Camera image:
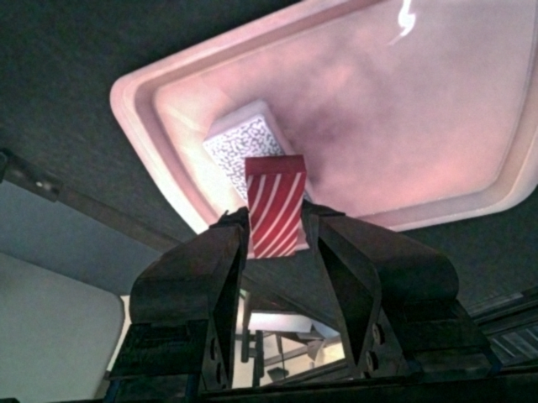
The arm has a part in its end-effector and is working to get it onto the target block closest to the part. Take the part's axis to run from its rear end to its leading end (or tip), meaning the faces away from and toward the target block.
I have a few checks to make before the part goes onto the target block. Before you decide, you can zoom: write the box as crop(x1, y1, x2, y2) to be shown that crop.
crop(110, 20, 390, 300)
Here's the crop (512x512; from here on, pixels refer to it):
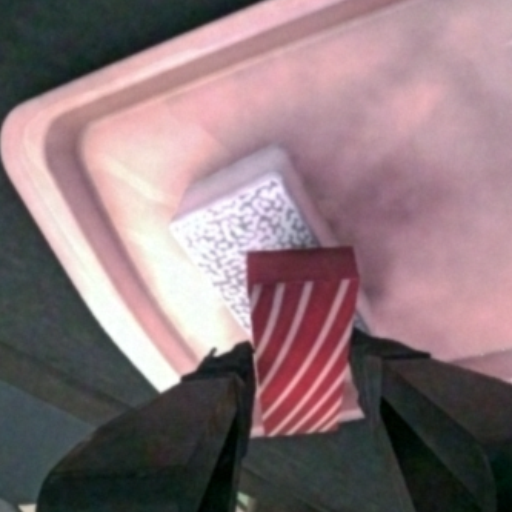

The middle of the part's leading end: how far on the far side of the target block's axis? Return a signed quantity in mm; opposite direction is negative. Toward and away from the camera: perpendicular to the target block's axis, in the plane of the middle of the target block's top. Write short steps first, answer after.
Leading end at (298, 341), target block at (281, 296)
Gap along the axis ≈ 15.1 mm
Pushed straight on, it lands at (300, 308)
Its miss has a component of 10.6 px further from the camera
Scale that way ≈ 2.55 px/mm
Offset = 10.6 / 2.55 = 4.2 mm
=> +4.2

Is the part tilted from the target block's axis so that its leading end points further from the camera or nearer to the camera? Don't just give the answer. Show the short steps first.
Leading end at (298, 341)
10 mm back along its center line: (301, 370)
If it were straight, that would be at (298, 365)
The difference has a component of 5.4 px further from the camera
At about 2.55 px/mm, that's 5.4 / 2.55 = 2.1 mm
Its rear end leans asin(2.1 / 10) = 12° that way, so its leading end points nearer to the camera
=> Nearer

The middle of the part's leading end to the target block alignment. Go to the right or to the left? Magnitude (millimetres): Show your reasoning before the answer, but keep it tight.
Leading end at (298, 341), target block at (281, 296)
Gap along the axis ≈ 15.1 mm
Pushed straight on, it lands at (300, 308)
Its miss has a component of 19.5 px to the right
Scale that way ≈ 3.23 px/mm
Offset = 19.5 / 3.23 = 6.0 mm
=> 6.0 mm left

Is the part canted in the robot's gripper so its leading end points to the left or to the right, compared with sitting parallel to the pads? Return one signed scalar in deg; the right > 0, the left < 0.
0

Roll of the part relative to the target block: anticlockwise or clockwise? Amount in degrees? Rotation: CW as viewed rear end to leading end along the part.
27° clockwise

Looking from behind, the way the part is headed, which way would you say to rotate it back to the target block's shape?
Counterclockwise.
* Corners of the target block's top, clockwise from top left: (161, 228), (277, 170), (381, 353), (284, 386)
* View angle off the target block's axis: 37°
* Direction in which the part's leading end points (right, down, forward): [-0.06, -0.81, 0.59]
